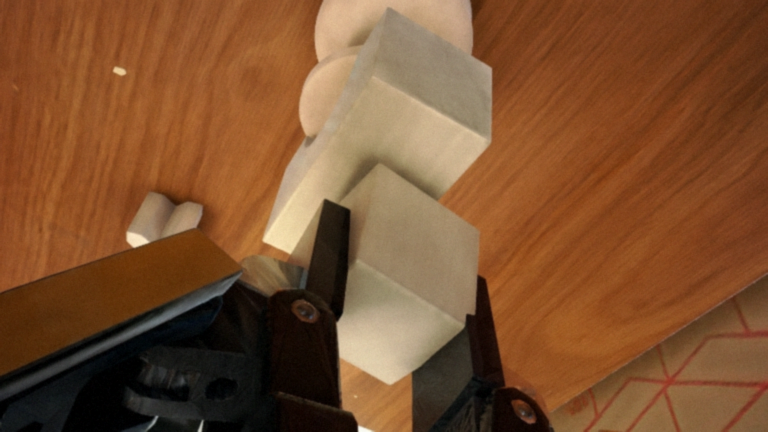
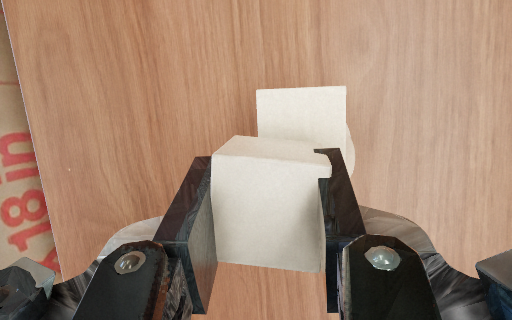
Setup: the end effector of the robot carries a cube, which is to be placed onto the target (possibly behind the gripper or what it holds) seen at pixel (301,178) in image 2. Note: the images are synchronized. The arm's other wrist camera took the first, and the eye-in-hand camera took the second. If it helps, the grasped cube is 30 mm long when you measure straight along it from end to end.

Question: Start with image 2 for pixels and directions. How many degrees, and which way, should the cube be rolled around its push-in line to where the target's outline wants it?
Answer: 6.9° counterclockwise.
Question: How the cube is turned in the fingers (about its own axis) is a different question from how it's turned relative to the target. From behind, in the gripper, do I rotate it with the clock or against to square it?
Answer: against
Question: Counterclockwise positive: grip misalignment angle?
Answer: -8.3°
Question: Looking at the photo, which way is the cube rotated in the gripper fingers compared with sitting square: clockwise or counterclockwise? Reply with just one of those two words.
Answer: clockwise
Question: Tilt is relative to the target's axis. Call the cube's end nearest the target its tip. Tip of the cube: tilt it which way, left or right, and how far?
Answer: 2.0° to the right
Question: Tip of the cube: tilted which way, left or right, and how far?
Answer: 2.0° to the left
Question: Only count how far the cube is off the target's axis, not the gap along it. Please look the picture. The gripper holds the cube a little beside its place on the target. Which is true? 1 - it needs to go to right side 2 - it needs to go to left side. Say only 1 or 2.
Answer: 1
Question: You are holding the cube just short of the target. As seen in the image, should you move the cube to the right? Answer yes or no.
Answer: Yes
